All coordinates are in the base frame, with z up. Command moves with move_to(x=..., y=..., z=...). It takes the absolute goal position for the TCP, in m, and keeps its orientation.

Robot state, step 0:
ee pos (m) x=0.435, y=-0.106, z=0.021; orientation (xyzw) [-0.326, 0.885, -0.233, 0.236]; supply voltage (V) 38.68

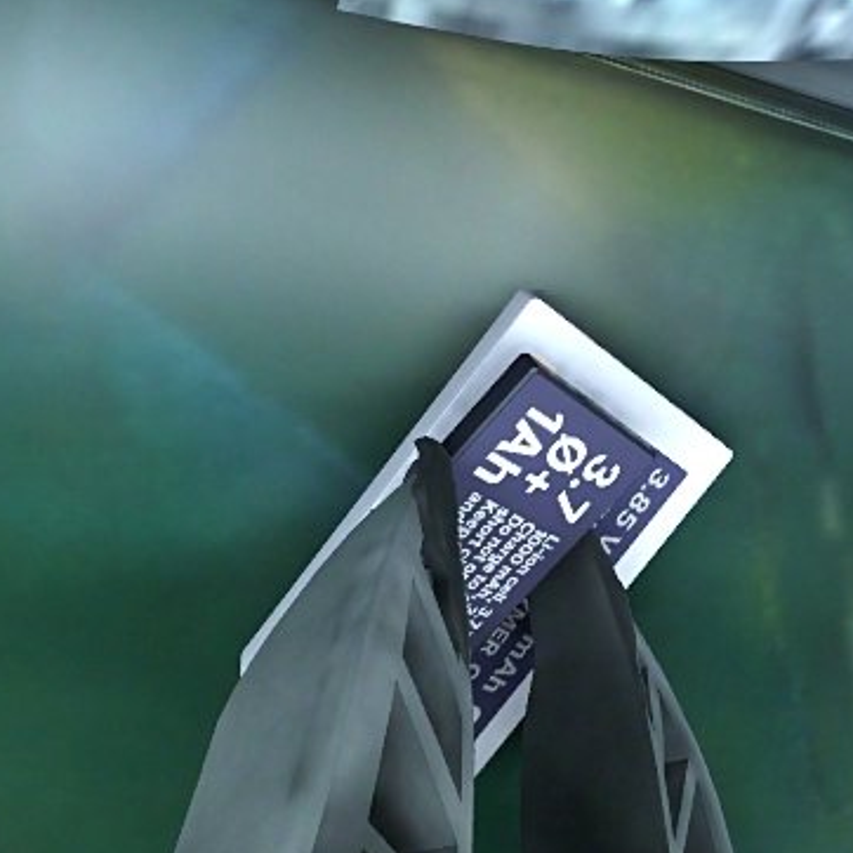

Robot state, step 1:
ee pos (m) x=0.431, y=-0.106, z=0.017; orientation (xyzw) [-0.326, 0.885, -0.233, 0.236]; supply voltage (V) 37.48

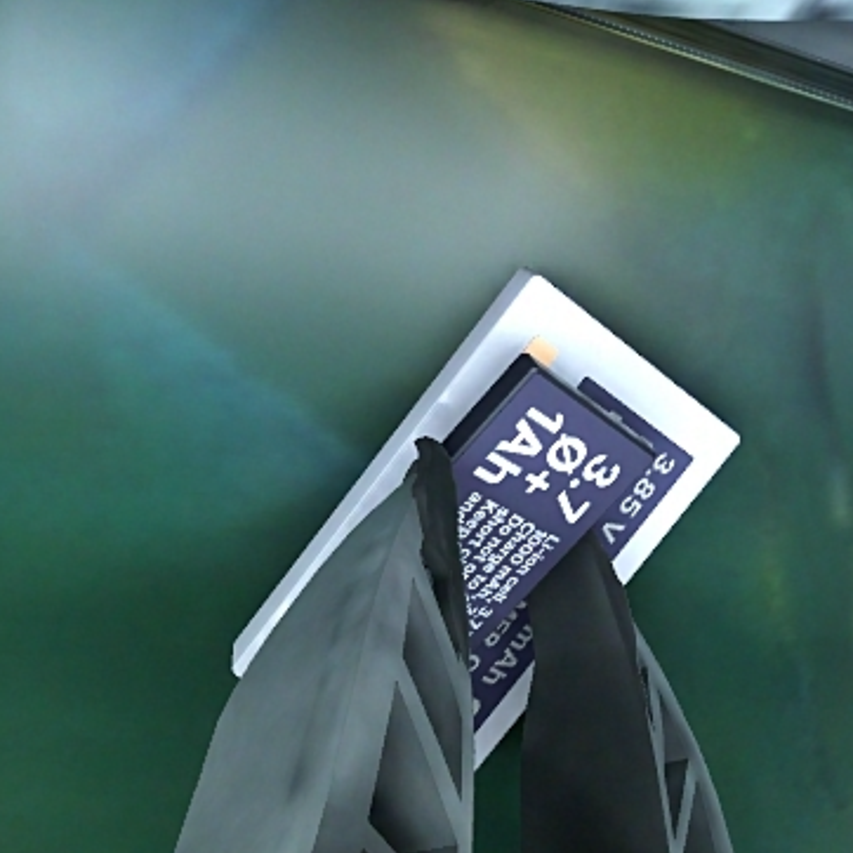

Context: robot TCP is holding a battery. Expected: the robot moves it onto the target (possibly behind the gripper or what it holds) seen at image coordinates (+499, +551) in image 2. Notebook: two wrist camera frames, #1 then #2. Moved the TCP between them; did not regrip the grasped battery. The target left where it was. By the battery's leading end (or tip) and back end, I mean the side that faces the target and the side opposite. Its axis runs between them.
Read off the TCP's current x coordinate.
0.431

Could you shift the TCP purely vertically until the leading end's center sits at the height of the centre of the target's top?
move_to(x=0.431, y=-0.106, z=0.010)
